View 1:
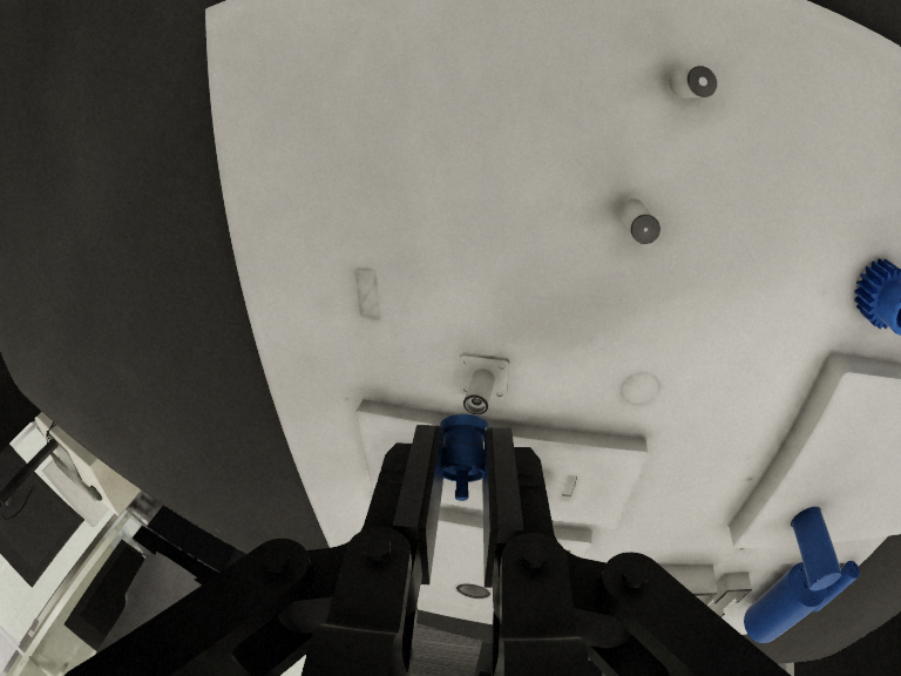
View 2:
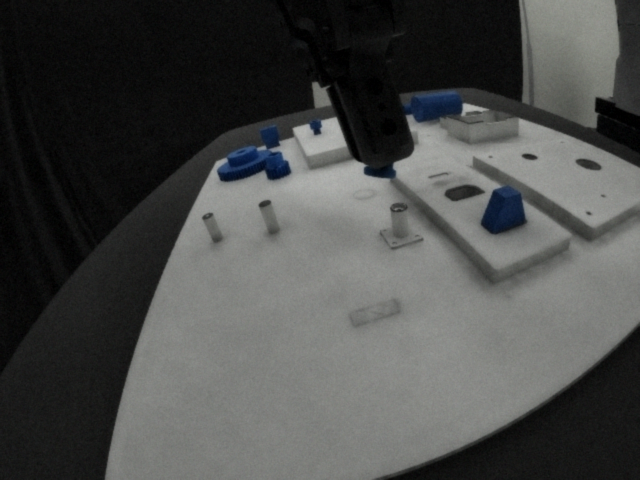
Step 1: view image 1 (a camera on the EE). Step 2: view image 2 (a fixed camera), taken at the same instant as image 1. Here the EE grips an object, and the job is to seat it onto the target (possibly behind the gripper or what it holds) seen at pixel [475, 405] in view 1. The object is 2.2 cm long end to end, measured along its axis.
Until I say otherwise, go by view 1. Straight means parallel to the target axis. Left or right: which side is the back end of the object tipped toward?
Right
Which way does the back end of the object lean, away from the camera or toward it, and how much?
Away from the camera, 16 degrees.
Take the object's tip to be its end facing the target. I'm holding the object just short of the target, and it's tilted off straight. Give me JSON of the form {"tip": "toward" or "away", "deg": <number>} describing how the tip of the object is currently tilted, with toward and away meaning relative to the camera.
{"tip": "toward", "deg": 16}
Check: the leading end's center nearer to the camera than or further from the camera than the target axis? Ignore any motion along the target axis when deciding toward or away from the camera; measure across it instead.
Nearer
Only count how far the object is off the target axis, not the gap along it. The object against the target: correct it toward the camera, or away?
away
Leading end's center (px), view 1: (464, 425)
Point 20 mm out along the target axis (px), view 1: (462, 448)
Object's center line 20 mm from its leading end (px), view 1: (461, 491)
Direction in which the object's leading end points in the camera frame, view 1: [0.05, -0.76, 0.64]
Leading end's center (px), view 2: (379, 175)
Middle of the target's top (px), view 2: (398, 206)
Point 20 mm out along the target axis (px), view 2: (394, 167)
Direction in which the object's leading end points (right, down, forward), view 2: [-0.07, 0.93, 0.35]
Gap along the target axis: 17.8 mm
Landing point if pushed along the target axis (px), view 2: (384, 210)
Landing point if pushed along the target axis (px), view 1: (476, 388)
